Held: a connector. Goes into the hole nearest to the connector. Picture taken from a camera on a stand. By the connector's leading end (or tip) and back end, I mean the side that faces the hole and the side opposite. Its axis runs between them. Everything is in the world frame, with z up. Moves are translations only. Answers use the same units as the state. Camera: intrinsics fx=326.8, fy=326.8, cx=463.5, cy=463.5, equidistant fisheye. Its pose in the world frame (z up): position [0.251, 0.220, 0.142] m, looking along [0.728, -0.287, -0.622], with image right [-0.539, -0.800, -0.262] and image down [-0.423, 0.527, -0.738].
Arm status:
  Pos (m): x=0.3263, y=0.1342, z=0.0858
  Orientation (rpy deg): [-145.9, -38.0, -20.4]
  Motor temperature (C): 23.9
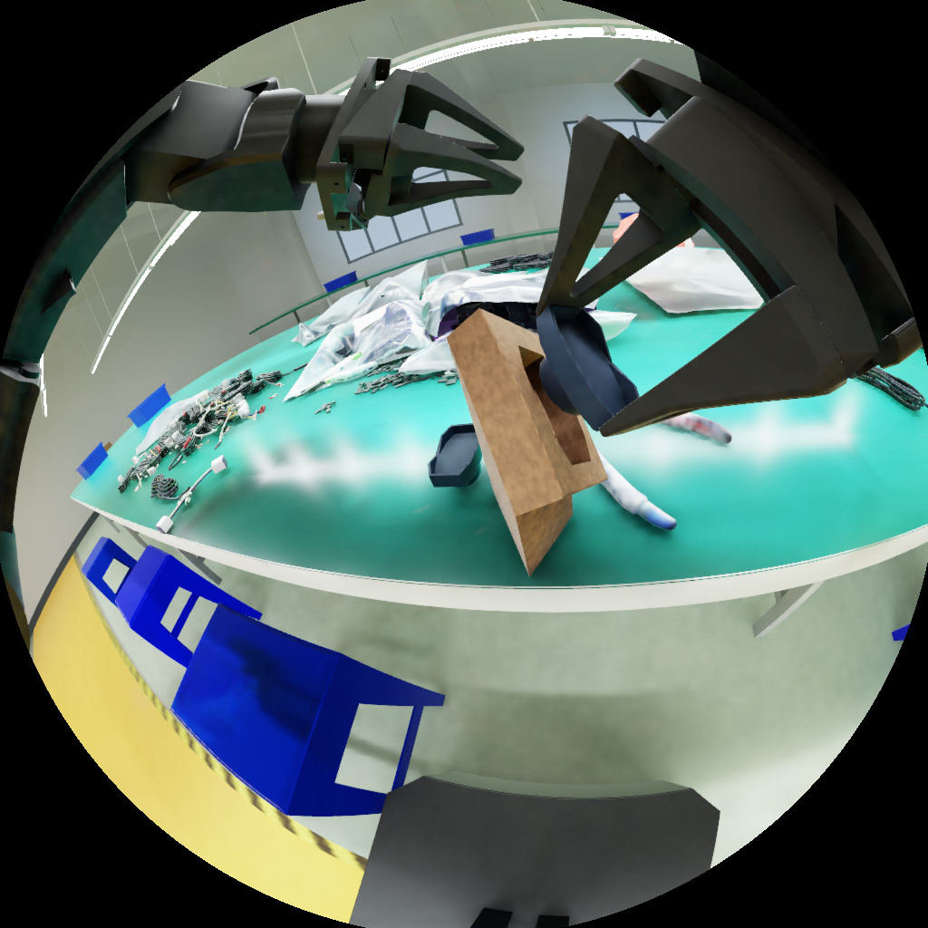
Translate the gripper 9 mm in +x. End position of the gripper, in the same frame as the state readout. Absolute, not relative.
x=0.3353, y=0.1342, z=0.0858
